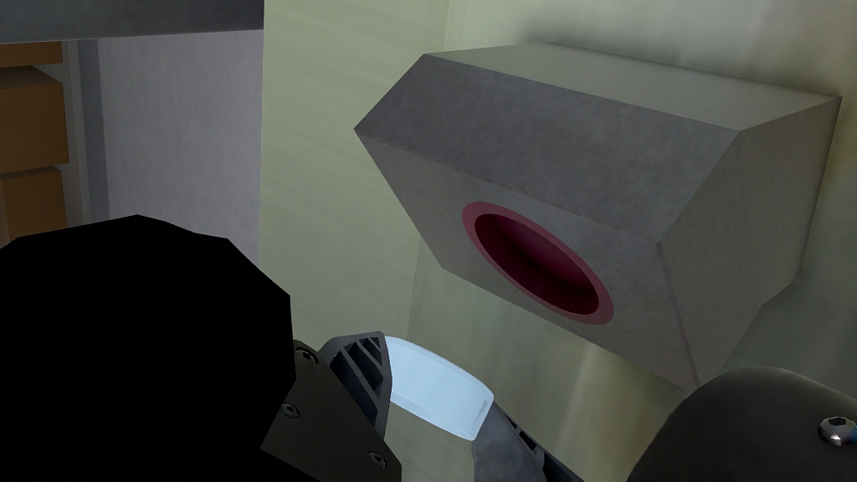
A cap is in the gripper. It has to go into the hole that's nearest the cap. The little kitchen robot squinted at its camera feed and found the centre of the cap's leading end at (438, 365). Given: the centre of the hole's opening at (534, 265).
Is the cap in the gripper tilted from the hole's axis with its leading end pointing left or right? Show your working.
Leading end at (438, 365)
10 mm back along its center line: (420, 400)
If it were straight, that would be at (414, 396)
The difference has a component of 7.3 px right
At about 4.03 px/mm, that's 7.3 / 4.03 = 1.8 mm
Its back end leans asin(1.8 / 10) = 10° that way, so its leading end points left
Answer: Left
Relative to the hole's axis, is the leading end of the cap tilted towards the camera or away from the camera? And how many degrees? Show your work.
If it were straight, the cap would be seen about 80° from end-on
It's seen about 82° from end-on
Its back end leans 82 - 80 = 2° away from the camera, so its leading end points towards the camera
Answer: Towards, 2°
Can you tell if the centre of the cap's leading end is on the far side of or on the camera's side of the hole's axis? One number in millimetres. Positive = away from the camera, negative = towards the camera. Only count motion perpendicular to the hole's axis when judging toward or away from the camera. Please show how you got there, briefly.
Leading end at (438, 365), hole at (534, 265)
Gap along the axis ≈ 30.4 mm
Pushed straight in, it lands at (509, 275)
Its miss has a component of 23.8 px away from the camera
Scale that way ≈ 1.32 px/mm
Offset = 23.8 / 1.32 = 18.0 mm
Answer: 18.0
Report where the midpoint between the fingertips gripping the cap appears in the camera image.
(429, 370)
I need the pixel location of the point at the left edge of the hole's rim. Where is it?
(475, 219)
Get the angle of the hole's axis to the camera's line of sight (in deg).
70°
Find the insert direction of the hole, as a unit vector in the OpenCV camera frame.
[0.62, -0.73, 0.29]
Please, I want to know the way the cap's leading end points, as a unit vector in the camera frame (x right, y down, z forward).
[0.47, -0.84, 0.27]
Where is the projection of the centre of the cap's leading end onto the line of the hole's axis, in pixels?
(458, 363)
